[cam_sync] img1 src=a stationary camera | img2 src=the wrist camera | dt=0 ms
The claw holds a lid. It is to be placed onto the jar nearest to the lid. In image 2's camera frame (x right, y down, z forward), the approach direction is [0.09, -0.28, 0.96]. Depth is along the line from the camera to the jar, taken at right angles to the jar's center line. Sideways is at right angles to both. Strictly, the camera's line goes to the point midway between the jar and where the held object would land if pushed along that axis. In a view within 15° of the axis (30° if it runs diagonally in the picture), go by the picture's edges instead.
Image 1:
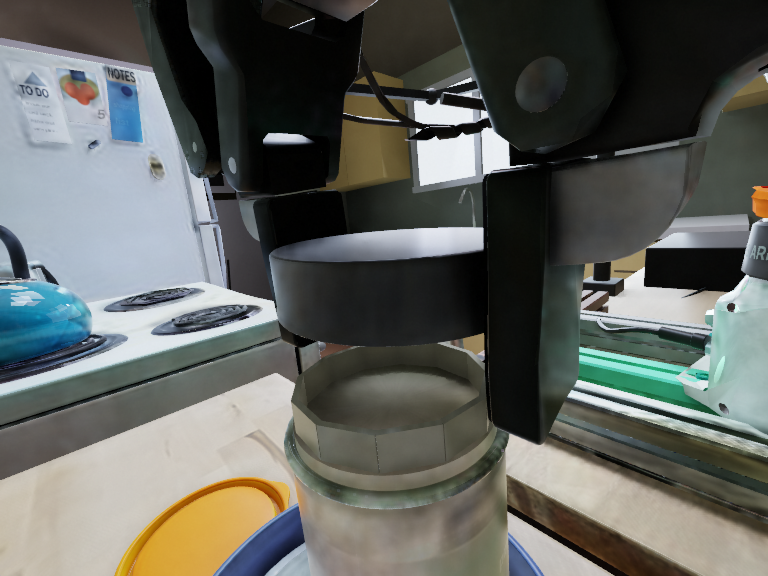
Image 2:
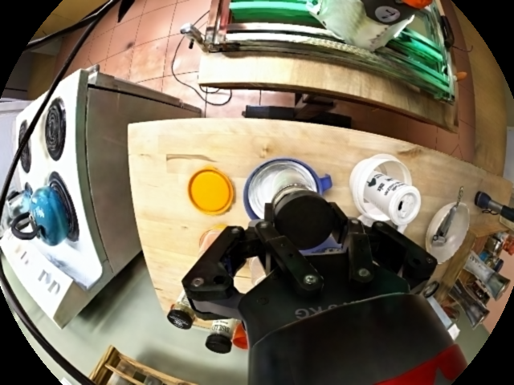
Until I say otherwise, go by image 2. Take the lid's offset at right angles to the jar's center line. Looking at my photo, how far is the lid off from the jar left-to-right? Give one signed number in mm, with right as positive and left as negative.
+3.7 mm
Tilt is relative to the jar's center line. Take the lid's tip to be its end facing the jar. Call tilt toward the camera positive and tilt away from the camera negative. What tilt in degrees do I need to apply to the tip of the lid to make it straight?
-2°
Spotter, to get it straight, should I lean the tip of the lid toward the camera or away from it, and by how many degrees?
Away from the camera, 2°
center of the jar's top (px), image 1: (390, 373)
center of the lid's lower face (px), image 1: (399, 298)
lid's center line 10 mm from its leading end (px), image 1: (396, 251)
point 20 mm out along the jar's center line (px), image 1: (381, 286)
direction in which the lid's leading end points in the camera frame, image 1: [0.07, 0.97, 0.24]
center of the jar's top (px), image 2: (296, 212)
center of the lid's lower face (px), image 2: (302, 218)
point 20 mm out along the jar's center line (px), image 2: (299, 221)
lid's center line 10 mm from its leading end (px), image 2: (304, 223)
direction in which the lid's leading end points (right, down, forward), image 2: [0.04, -0.30, 0.95]
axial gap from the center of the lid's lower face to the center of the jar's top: 17.4 mm
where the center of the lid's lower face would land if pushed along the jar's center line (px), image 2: (300, 210)
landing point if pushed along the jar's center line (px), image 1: (406, 373)
